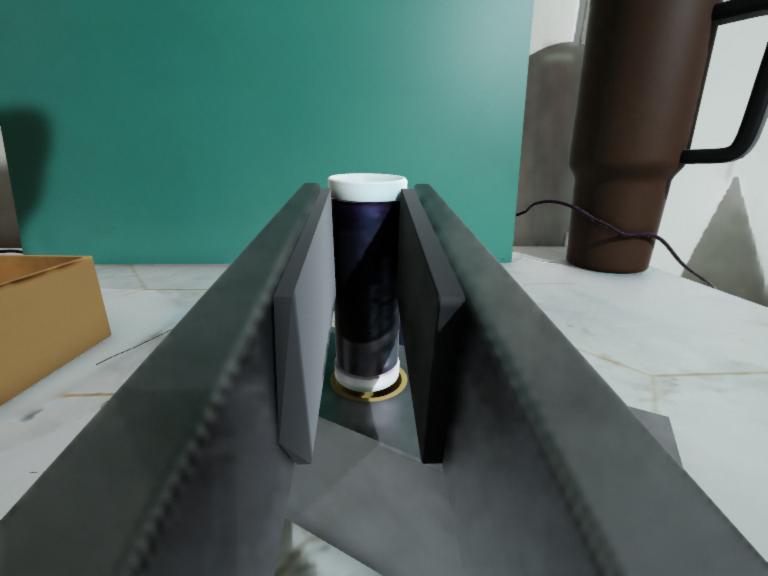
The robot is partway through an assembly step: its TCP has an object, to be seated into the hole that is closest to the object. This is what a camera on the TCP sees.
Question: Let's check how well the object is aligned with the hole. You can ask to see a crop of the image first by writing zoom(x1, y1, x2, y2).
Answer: zoom(210, 90, 520, 400)
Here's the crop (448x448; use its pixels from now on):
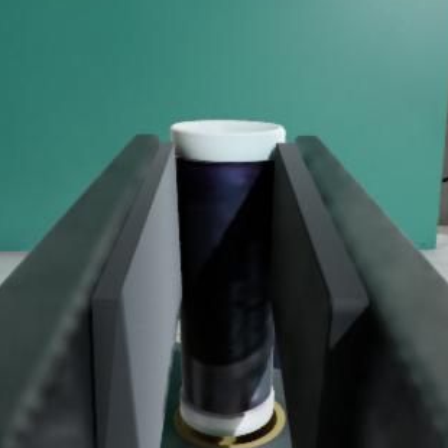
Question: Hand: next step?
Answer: Tilt the object's back end 4° away from the camera, pivoting on its leading end. Shift the object 0.5 mm right. Then guide it straight in.
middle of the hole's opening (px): (229, 416)
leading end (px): (227, 408)
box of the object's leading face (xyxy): [180, 382, 273, 438]
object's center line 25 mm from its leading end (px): (227, 300)
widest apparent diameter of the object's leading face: 93 px
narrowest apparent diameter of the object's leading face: 56 px
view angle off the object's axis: 54°
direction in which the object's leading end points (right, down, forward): [-0.02, 0.92, 0.39]
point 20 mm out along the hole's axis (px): (229, 329)
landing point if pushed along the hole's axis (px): (227, 416)
